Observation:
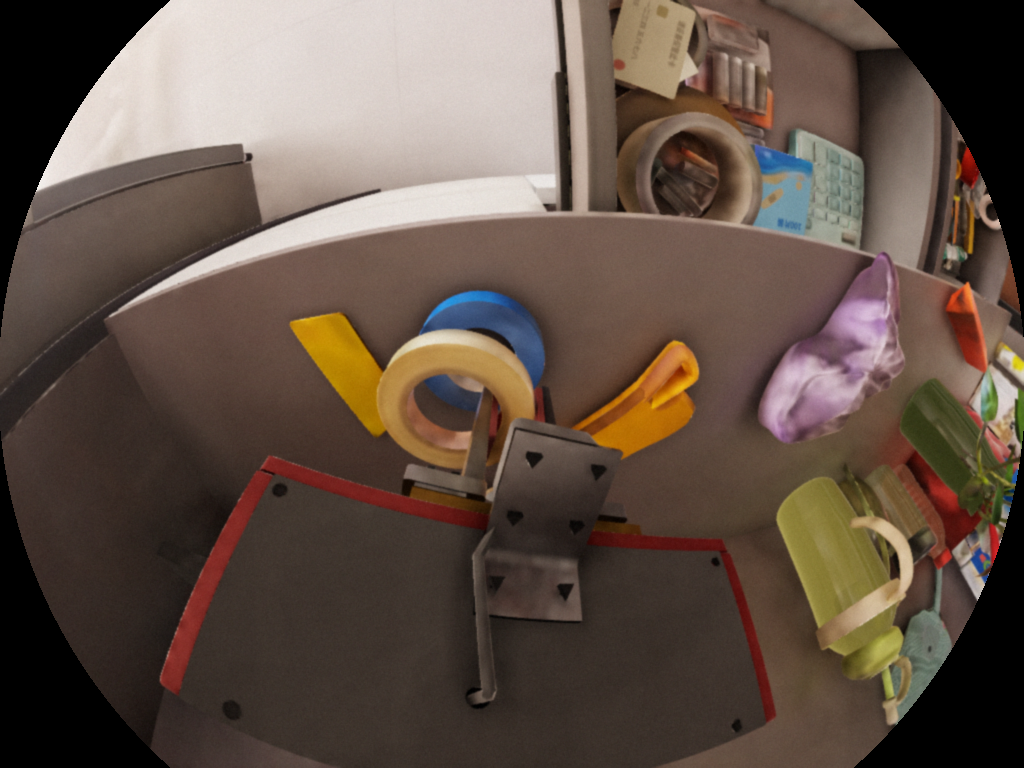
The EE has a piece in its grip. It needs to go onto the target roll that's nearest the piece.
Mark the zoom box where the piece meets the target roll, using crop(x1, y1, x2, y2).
crop(310, 230, 590, 510)
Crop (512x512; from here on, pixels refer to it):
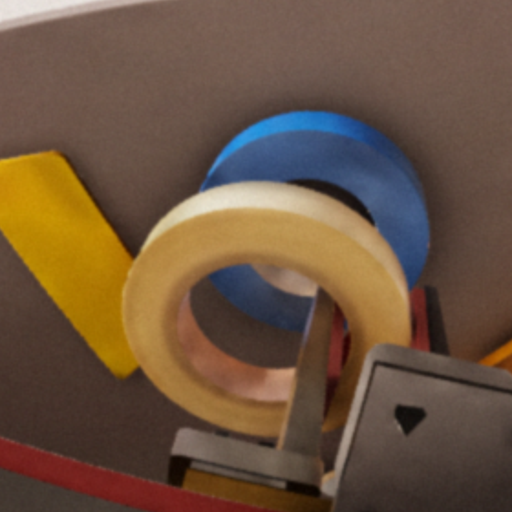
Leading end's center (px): [269, 306]
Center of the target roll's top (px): [309, 241]
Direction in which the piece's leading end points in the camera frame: [0.02, -0.57, 0.82]
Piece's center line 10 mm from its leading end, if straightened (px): [264, 331]
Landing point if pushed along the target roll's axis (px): [284, 245]

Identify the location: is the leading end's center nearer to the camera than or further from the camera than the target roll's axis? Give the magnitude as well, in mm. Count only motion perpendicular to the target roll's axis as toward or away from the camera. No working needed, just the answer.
3 mm further

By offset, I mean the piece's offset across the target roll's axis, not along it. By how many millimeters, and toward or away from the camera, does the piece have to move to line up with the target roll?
3 mm toward the camera.
